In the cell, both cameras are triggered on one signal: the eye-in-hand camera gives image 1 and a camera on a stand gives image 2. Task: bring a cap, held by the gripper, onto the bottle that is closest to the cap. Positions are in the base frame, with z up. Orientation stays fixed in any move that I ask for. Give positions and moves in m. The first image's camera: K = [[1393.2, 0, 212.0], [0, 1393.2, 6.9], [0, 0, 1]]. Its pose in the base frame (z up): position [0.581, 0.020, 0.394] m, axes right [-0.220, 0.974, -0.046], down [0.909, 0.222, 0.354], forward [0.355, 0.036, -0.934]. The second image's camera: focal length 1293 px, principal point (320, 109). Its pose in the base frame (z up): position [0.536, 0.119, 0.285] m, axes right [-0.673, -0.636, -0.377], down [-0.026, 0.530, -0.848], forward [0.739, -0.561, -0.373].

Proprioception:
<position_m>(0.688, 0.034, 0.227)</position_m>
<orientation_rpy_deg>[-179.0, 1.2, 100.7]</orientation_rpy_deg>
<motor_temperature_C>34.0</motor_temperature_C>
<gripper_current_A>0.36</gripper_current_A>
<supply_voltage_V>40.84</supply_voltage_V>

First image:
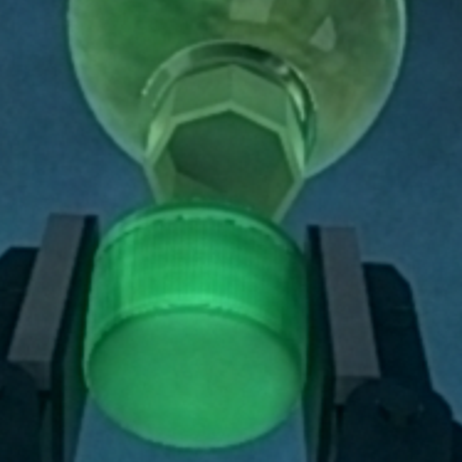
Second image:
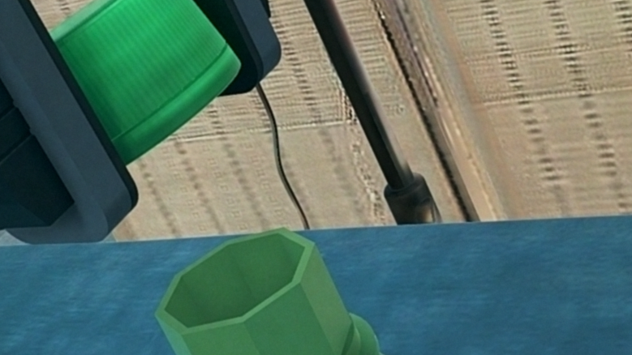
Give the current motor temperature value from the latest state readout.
34.0 C
